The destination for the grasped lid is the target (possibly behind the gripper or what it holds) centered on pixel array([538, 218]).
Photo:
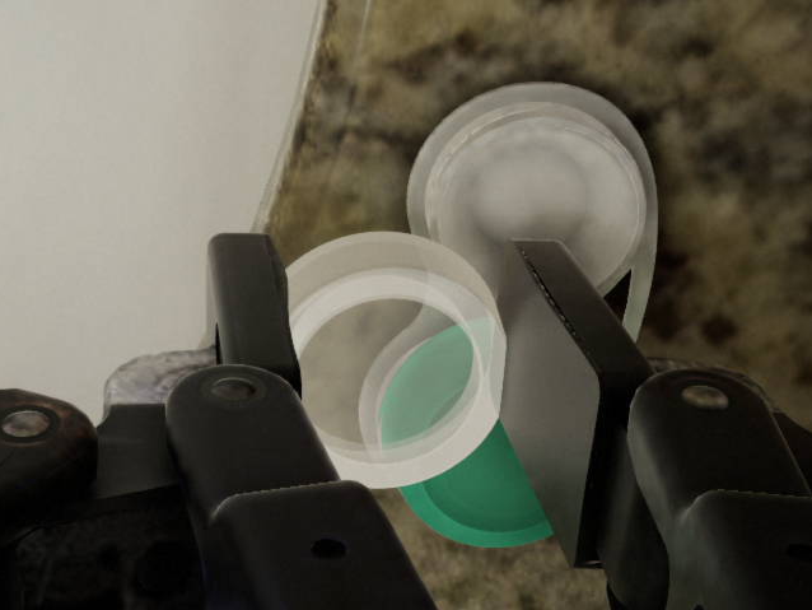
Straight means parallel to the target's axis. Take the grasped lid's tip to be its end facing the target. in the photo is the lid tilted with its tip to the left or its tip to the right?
left

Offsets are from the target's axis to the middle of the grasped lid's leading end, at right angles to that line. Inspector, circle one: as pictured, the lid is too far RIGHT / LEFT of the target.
Left

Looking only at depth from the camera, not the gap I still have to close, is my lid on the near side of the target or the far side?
It's on the far side.
